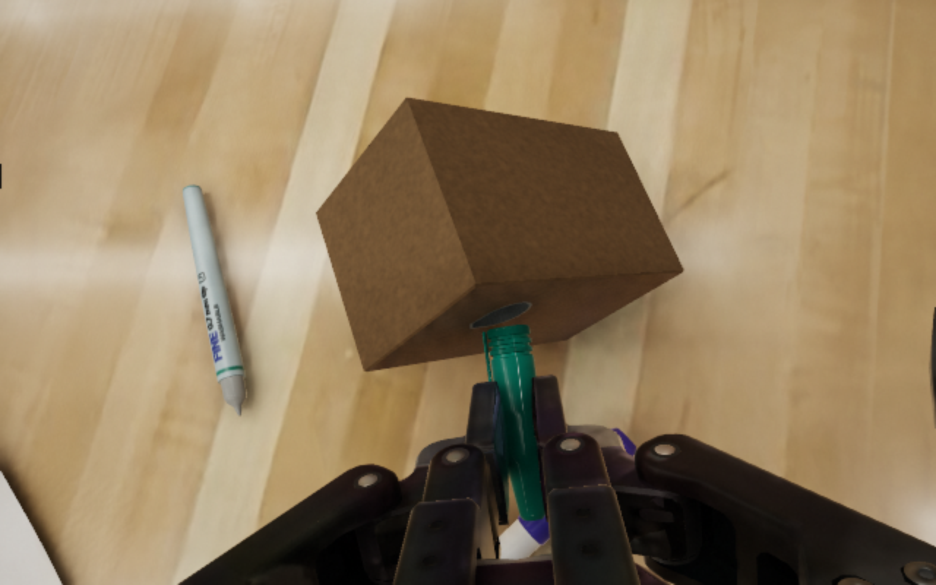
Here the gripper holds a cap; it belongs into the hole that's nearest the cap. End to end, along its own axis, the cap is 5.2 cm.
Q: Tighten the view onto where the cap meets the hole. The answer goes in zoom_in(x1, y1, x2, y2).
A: zoom_in(430, 230, 680, 480)
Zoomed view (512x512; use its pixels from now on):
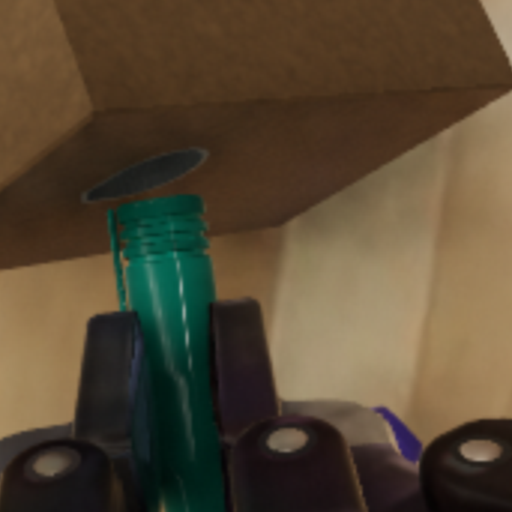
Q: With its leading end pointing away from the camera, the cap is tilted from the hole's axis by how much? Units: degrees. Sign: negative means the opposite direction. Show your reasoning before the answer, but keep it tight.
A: If it were straight, the cap would be seen about 77° from end-on
It's seen about 85° from end-on
Its tail end leans 85 - 77 = 8° further from the camera, so its leading end points nearer to the camera
Final answer: -8
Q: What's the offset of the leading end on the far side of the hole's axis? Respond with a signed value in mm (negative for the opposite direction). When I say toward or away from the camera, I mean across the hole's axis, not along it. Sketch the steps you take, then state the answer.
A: Leading end at (154, 201), hole at (144, 176)
Gap along the axis ≈ 3.8 mm
Pushed straight in, it lands at (144, 176)
Its miss has a component of 0.5 px nearer to the camera
Scale that way ≈ 1.84 px/mm
Offset = 0.5 / 1.84 = 0.3 mm
Final answer: -0.3
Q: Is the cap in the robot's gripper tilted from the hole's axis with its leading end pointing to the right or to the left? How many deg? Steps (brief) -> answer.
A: Leading end at (154, 201)
30 mm back along its center line: (186, 423)
If it were straight, that would be at (234, 411)
The difference has a component of 49.1 px to the left
At about 7.6 px/mm, that's 49.1 / 7.6 = 6.5 mm
Its tail end leans asin(6.5 / 30) = 13° that way, so its leading end points to the right
Final answer: Right, 13 degrees
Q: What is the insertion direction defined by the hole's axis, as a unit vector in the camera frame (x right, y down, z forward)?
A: [-0.33, -0.90, 0.30]
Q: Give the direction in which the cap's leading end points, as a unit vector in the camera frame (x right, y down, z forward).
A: [-0.14, -0.98, 0.14]
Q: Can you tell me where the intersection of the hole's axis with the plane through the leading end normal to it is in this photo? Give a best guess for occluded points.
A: (154, 201)
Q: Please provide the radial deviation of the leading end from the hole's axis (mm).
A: 0.3 mm
